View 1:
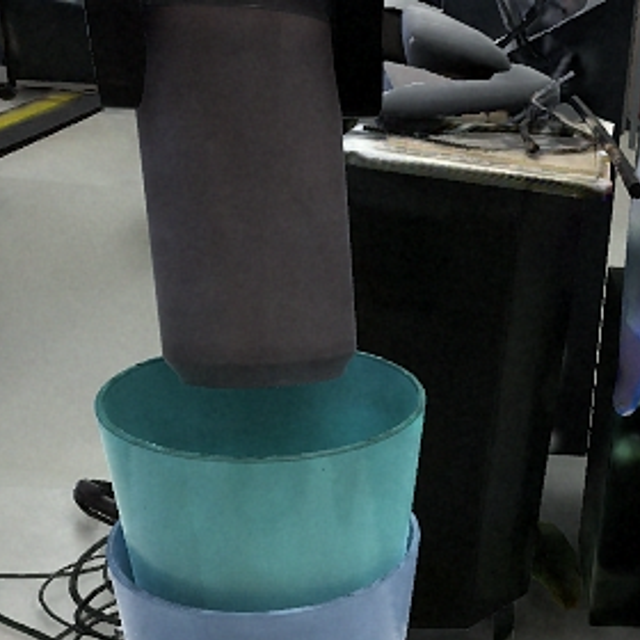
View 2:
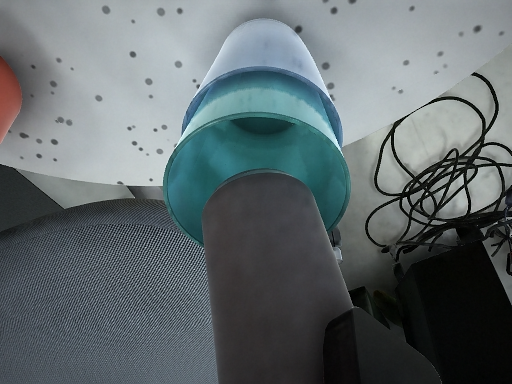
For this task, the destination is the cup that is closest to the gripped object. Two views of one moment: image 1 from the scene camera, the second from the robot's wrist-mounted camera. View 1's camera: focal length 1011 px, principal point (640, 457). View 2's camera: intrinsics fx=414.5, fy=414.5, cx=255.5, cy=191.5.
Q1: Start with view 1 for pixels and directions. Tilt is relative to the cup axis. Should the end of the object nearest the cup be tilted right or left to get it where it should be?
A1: left
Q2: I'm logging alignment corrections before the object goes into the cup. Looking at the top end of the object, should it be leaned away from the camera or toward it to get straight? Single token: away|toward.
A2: toward
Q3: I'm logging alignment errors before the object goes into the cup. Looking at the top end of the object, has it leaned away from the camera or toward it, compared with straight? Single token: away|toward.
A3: away
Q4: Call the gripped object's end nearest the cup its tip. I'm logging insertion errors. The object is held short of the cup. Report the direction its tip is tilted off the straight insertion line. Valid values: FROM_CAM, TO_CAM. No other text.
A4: TO_CAM
